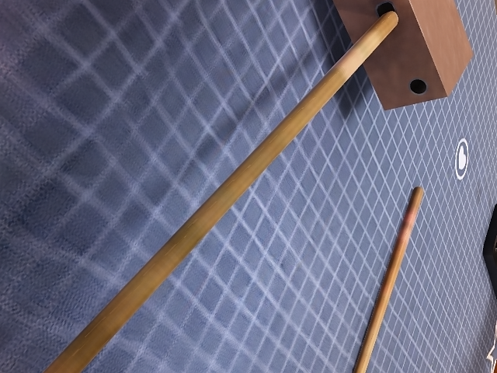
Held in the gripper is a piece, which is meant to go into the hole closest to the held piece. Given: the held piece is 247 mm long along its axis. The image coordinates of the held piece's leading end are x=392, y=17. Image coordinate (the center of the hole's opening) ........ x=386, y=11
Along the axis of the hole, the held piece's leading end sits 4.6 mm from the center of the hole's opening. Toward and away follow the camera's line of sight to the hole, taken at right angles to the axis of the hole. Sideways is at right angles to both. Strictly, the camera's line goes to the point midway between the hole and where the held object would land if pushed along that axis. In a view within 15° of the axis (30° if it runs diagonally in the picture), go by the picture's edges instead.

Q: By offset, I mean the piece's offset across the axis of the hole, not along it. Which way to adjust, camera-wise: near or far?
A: Far.
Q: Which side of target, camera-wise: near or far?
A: Near.
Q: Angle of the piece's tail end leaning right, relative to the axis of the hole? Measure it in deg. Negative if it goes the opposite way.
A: -1
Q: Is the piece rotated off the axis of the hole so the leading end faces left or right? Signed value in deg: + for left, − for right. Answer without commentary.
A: -1
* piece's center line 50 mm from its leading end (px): x=342, y=70
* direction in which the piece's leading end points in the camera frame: [0.56, -0.62, 0.55]
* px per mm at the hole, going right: 2.2
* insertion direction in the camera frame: [0.55, -0.62, 0.56]
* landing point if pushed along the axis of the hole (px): x=396, y=12
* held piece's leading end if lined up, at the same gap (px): x=382, y=16
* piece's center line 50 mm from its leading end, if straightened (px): x=343, y=71
